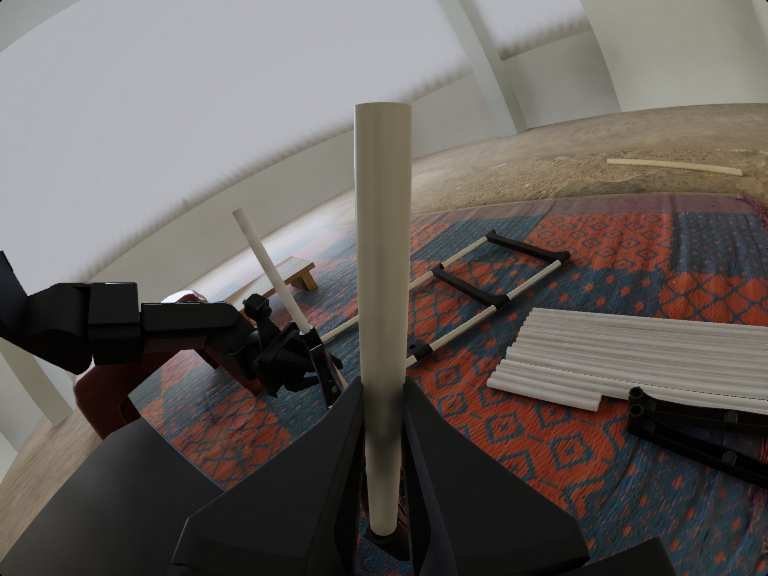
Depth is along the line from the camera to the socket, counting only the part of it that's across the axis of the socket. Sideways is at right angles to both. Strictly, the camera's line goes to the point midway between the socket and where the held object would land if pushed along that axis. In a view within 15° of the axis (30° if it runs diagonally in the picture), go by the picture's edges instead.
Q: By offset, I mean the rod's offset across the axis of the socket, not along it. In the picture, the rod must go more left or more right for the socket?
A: More left
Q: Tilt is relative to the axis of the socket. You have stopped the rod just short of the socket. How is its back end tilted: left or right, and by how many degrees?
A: Right, 18°
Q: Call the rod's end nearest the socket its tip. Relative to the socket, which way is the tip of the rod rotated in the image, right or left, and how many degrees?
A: Left, 18 degrees
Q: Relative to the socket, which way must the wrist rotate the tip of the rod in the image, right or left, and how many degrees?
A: Right, 18 degrees
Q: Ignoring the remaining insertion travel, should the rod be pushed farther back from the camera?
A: Yes.
